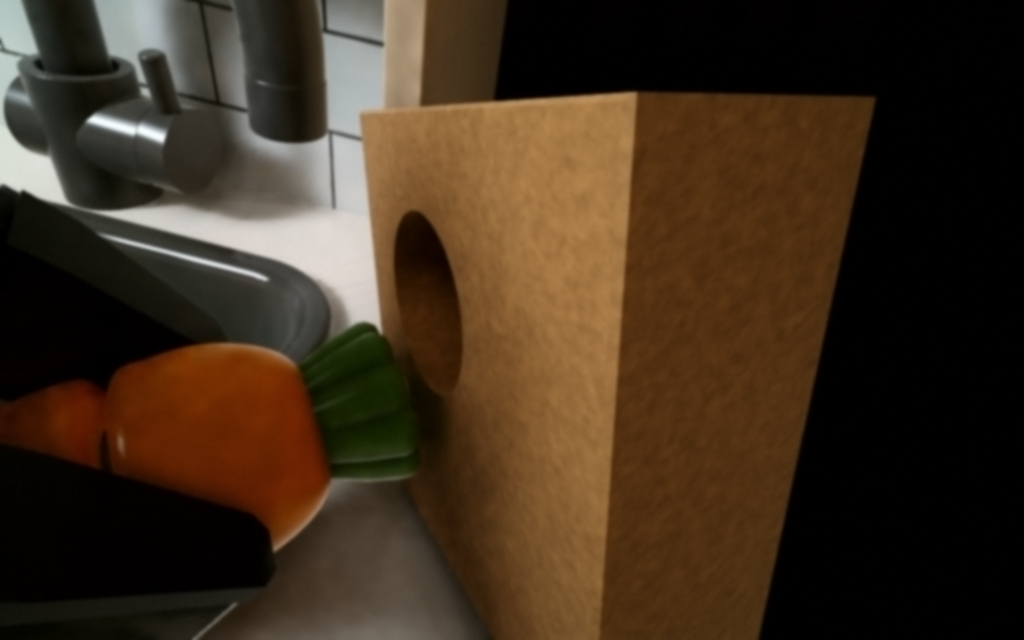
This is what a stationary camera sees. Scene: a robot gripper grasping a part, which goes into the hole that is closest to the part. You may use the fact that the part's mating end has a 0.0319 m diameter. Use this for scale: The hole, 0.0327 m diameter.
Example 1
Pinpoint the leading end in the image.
[408, 391]
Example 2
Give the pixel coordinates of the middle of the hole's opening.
[423, 304]
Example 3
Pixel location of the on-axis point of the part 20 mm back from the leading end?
[304, 425]
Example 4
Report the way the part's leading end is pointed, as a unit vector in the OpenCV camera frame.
[0.87, -0.26, 0.43]
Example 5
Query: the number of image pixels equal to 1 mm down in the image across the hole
5.7
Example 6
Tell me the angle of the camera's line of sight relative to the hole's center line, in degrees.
72
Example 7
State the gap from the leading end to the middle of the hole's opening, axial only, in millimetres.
2.0
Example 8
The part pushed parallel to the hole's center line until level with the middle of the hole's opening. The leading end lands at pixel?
[418, 388]
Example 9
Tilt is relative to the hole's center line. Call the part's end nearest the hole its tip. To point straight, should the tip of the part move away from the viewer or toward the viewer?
away
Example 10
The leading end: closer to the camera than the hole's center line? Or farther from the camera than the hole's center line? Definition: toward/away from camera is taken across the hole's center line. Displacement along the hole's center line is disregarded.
Farther
